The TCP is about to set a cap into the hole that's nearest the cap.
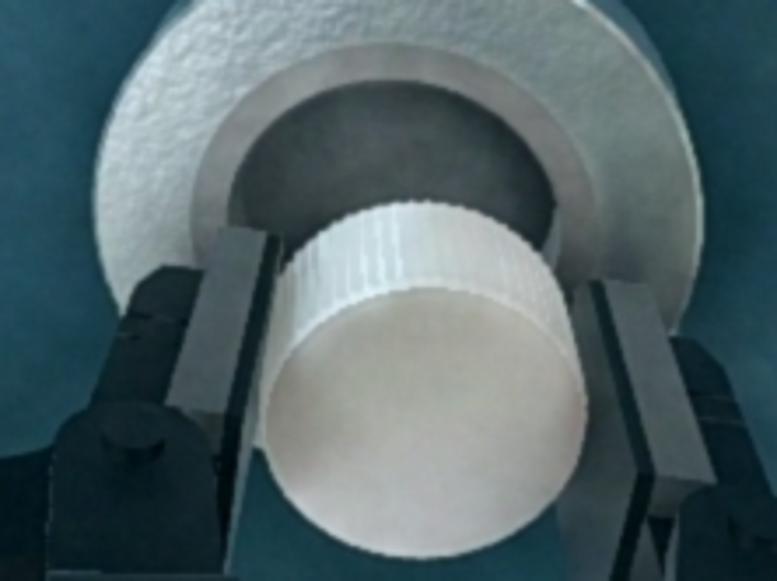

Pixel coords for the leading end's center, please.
(414, 338)

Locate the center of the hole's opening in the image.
(391, 235)

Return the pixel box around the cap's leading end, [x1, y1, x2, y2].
[262, 200, 567, 466]

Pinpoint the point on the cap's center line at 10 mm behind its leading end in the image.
(420, 388)

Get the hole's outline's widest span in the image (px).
334

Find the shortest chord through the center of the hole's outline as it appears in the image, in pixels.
295

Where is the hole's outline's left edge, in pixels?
(226, 216)

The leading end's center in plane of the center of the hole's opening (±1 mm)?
no

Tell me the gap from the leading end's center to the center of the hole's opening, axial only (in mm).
6.0

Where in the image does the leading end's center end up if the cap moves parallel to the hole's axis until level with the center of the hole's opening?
(417, 310)

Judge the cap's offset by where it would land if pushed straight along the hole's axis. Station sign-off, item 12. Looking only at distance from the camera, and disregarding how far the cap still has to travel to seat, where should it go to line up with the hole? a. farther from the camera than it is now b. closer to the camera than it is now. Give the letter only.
b

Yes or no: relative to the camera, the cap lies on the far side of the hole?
Yes

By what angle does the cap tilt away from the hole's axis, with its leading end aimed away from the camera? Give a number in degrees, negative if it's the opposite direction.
2.1

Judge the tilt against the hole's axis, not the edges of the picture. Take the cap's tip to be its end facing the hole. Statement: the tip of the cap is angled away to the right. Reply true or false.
false
